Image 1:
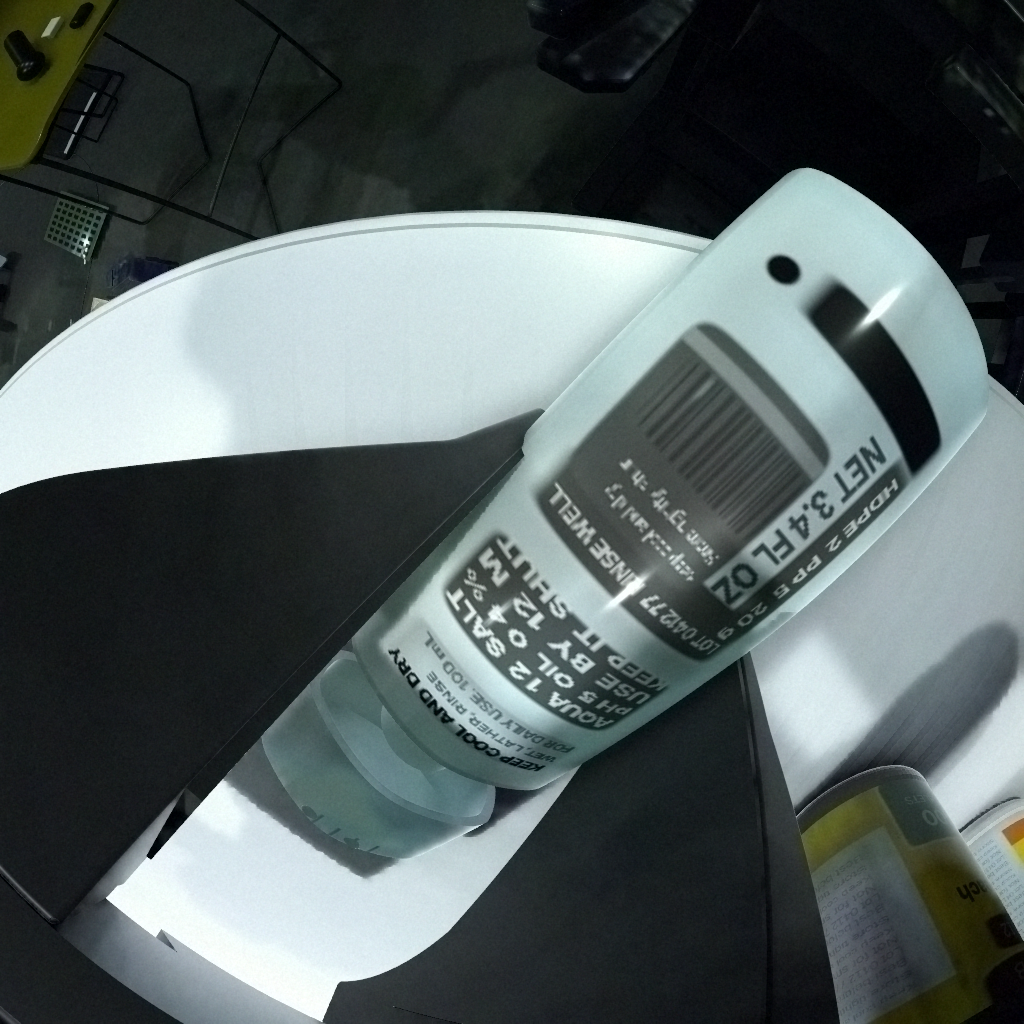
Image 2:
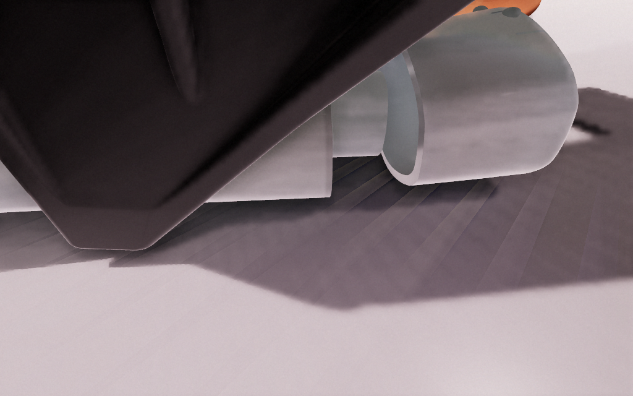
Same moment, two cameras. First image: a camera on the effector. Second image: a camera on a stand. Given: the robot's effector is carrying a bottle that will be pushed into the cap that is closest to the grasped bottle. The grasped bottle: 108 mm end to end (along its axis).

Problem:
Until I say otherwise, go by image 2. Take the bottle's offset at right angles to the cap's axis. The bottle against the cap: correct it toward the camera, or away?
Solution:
toward the camera
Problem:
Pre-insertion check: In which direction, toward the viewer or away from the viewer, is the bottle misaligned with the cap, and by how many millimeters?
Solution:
Away from the viewer, 1.3 mm
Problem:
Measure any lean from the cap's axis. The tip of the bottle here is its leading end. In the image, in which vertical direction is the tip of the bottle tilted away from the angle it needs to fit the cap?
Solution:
Down
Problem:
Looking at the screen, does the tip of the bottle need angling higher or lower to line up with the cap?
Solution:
Higher
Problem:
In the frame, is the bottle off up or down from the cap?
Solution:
down
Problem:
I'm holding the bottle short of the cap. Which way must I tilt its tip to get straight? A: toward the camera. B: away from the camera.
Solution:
A
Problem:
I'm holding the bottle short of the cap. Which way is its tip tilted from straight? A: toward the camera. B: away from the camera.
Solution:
B
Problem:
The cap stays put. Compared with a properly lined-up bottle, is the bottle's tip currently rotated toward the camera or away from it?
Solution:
The tip is rotated 3.9° away from the camera.
